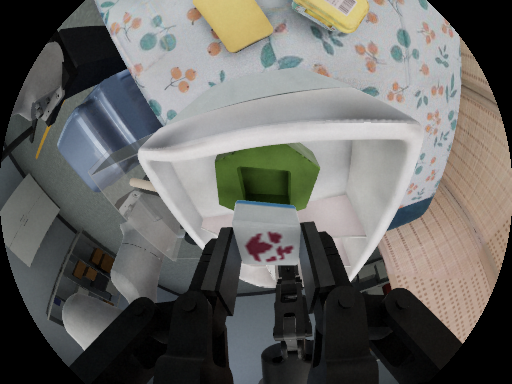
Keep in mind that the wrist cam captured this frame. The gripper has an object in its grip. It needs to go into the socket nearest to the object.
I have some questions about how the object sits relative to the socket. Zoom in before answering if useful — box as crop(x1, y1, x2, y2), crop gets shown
crop(190, 120, 350, 280)
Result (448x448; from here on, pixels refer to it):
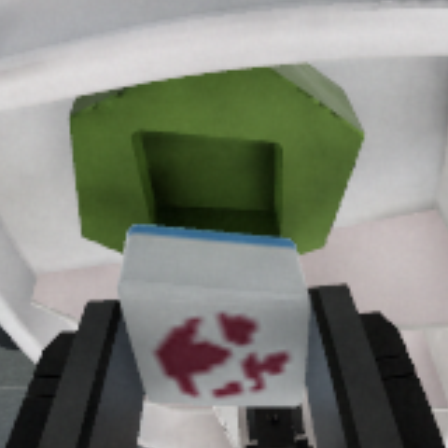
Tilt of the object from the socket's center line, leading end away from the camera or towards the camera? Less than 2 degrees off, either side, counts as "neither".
Away
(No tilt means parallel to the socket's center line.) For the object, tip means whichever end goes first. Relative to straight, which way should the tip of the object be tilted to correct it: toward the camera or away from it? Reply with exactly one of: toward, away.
toward
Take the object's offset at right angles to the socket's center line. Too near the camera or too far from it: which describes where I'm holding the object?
Too far from it.
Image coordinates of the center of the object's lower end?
(218, 287)
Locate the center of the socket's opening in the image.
(213, 191)
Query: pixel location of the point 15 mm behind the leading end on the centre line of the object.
(221, 343)
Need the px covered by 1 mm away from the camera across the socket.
3.2
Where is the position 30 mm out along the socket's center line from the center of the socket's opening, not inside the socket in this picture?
(219, 297)
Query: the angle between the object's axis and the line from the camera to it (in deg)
41 degrees
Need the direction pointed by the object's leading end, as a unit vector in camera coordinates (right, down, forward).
[0.02, -0.52, 0.86]
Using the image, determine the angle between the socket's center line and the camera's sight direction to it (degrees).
42 degrees
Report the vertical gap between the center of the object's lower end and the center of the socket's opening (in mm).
25.2 mm
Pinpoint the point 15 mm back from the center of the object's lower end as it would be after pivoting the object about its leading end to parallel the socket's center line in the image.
(221, 353)
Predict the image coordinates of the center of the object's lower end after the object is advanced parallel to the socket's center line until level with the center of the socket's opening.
(213, 201)
